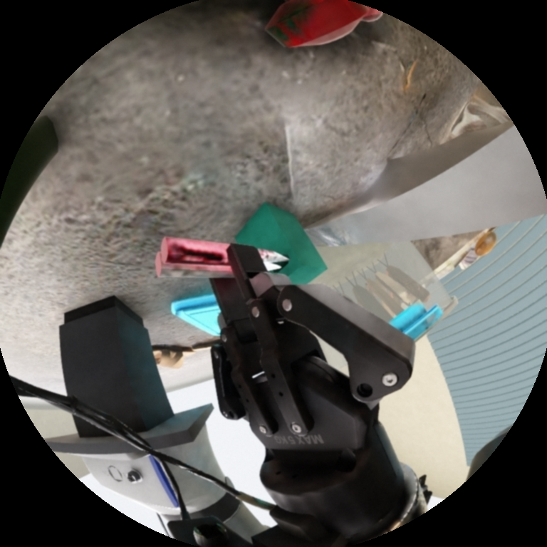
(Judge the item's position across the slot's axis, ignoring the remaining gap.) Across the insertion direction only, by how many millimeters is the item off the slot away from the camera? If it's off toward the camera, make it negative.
-8 mm
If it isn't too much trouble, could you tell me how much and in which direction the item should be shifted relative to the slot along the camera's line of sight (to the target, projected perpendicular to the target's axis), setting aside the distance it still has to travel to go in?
8 mm away from the camera
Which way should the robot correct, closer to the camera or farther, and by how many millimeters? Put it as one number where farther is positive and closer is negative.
+8 mm
